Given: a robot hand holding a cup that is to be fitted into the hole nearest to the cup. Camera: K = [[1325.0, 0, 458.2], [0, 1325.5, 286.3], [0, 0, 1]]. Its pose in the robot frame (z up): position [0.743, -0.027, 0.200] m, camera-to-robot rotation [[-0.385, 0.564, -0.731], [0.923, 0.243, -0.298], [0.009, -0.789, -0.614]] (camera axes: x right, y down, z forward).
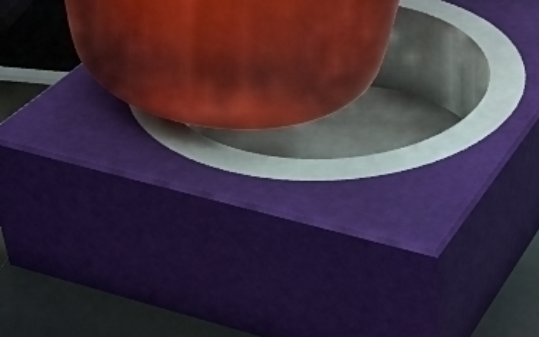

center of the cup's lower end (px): (230, 50)
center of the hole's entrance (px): (327, 71)
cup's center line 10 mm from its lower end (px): (232, 3)
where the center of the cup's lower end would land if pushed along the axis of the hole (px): (232, 72)

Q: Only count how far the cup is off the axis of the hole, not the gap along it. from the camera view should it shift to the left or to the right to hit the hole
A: to the right

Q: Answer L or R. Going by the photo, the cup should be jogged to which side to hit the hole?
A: R

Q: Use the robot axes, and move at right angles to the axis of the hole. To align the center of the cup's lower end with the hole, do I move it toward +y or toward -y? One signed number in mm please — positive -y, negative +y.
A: -16.5

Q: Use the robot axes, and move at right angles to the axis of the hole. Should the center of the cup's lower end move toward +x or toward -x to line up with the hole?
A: -x

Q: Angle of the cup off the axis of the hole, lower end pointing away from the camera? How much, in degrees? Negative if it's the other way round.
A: 3

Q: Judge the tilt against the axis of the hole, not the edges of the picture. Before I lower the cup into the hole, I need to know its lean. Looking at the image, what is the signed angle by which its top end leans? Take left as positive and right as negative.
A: -8°

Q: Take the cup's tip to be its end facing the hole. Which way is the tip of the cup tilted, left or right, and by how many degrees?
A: Left, 8 degrees

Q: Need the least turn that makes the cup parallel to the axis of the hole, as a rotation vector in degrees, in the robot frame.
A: [8, 1, 0]
